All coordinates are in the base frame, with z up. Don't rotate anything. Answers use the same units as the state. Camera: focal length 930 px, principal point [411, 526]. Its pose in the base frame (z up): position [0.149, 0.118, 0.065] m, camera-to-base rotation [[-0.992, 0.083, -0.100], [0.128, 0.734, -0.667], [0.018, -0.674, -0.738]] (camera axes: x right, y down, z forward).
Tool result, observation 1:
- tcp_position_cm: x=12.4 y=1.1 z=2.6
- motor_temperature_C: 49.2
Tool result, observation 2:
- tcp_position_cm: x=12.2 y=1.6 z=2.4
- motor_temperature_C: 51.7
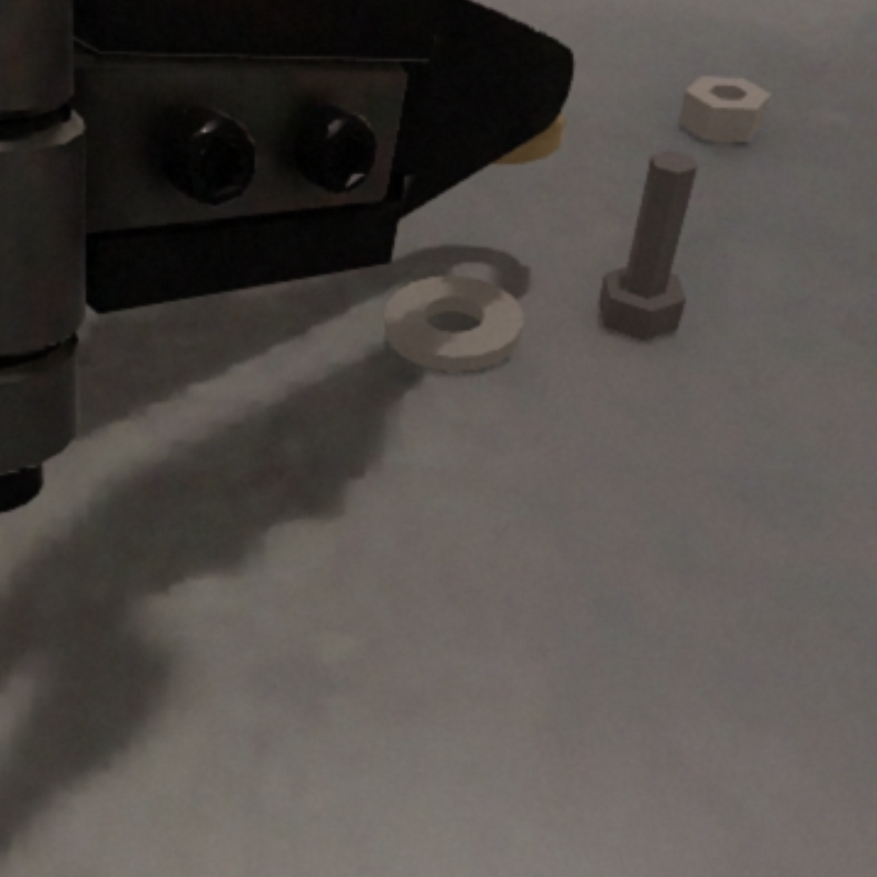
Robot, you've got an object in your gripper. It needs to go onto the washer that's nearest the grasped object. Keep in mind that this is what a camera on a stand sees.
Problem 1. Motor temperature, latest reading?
51.7 C
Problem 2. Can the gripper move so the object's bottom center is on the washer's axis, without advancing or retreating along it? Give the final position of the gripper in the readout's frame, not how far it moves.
x=12.8 y=2.6 z=2.4
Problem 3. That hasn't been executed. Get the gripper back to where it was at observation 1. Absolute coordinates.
x=12.4 y=1.1 z=2.6
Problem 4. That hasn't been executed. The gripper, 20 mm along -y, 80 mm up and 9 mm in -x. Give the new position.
x=11.3 y=-0.4 z=10.4
